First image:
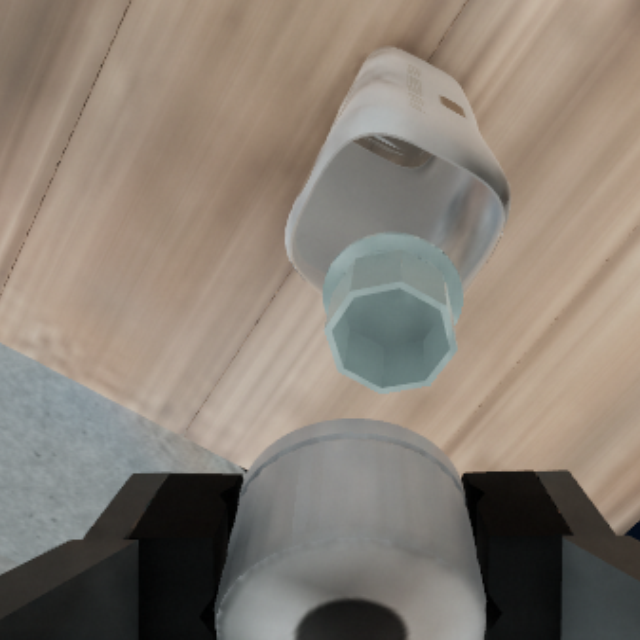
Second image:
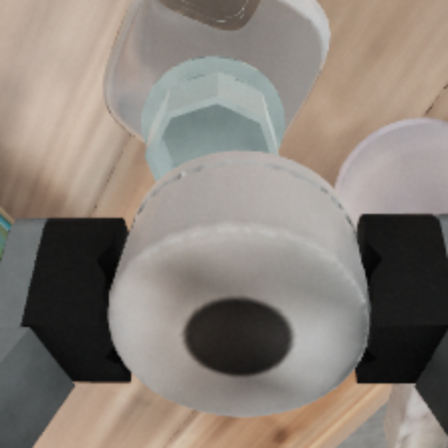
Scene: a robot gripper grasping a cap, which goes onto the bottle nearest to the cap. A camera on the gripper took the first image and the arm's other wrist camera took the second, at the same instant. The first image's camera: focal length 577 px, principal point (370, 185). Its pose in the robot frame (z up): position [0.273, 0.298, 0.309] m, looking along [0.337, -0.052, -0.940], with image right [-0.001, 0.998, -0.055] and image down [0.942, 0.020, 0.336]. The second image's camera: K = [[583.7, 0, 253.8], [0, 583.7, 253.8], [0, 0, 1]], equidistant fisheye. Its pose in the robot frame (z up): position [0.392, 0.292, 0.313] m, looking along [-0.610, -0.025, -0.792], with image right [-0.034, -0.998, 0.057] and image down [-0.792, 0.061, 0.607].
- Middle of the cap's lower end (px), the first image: (352, 503)
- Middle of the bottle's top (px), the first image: (390, 340)
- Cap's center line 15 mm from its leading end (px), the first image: (351, 614)
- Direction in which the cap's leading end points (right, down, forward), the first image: [-0.02, -0.35, 0.94]
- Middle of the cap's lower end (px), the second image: (243, 251)
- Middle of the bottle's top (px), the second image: (212, 159)
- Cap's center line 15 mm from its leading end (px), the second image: (239, 325)
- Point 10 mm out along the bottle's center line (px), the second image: (212, 185)
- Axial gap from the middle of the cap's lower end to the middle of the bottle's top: 34.4 mm
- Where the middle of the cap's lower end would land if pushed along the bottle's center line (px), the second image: (235, 140)
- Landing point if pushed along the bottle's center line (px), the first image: (367, 355)
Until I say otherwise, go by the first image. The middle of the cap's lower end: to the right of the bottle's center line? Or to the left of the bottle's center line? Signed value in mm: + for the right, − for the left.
-4.4
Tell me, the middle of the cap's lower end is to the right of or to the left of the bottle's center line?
Left
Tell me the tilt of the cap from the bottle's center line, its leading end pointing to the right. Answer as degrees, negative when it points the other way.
-4.3
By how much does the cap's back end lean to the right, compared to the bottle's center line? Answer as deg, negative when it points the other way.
4.3
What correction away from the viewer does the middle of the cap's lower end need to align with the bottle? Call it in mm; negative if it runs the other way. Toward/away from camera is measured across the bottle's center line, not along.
-3.8
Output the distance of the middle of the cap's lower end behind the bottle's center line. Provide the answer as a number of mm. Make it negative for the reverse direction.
3.8
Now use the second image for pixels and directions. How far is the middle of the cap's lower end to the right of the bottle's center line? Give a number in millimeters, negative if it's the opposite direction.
4.4
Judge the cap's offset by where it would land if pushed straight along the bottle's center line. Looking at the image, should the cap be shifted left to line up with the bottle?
Yes
